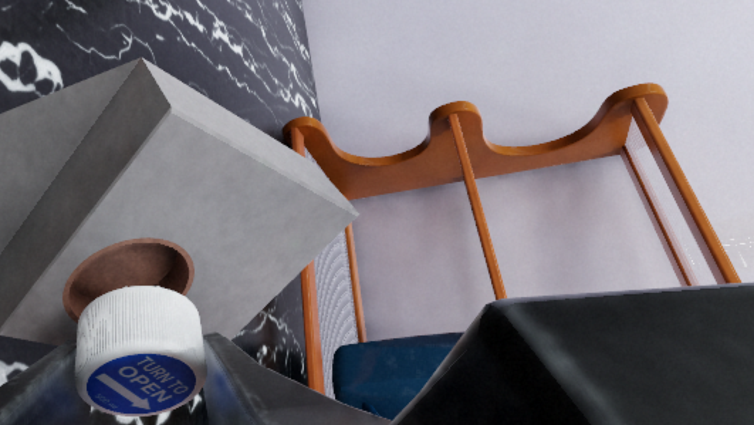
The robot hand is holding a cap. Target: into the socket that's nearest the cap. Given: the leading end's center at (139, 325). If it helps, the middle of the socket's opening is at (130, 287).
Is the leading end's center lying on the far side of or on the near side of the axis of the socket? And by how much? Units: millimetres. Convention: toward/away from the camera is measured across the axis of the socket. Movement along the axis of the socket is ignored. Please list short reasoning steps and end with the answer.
Leading end at (139, 325), socket at (130, 287)
Gap along the axis ≈ 6.9 mm
Pushed straight in, it lands at (132, 302)
Its miss has a component of 15.1 px to the far side
Scale that way ≈ 2.44 px/mm
Offset = 15.1 / 2.44 = 6.2 mm
Final answer: 6.2 mm to the far side

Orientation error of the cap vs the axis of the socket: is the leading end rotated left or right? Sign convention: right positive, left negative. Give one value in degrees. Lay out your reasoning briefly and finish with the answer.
Leading end at (139, 325)
10 mm back along its center line: (140, 362)
If it were straight, that would be at (149, 360)
The difference has a component of 8.8 px left
At about 4.34 px/mm, that's 8.8 / 4.34 = 2.0 mm
Its back end leans asin(2.0 / 10) = 12° that way, so its leading end points right
Final answer: +12

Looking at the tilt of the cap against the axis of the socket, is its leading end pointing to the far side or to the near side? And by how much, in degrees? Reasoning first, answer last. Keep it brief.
If it were straight, the cap would be seen about 56° from end-on
It's seen about 54° from end-on
Its back end leans 56 - 54 = 2° to the near side, so its leading end points to the far side
Final answer: 2° to the far side
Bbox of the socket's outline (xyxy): [68, 242, 189, 327]
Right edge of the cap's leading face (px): (199, 315)
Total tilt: 12°
